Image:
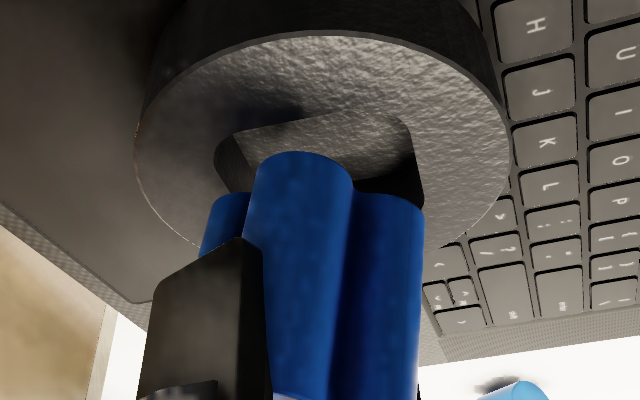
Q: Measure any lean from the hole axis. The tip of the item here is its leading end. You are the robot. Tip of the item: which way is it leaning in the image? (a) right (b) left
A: a
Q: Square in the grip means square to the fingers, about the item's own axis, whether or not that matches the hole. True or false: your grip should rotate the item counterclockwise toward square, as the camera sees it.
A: False
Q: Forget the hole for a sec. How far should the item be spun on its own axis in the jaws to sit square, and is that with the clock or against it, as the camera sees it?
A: 14 degrees with the clock
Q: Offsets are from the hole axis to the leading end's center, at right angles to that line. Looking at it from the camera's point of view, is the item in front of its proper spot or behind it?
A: front
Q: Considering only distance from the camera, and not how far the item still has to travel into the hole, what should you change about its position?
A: Move it farther from the camera
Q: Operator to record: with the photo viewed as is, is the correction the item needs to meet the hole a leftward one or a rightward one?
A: Rightward
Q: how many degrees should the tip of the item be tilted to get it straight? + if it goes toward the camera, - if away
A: -4°
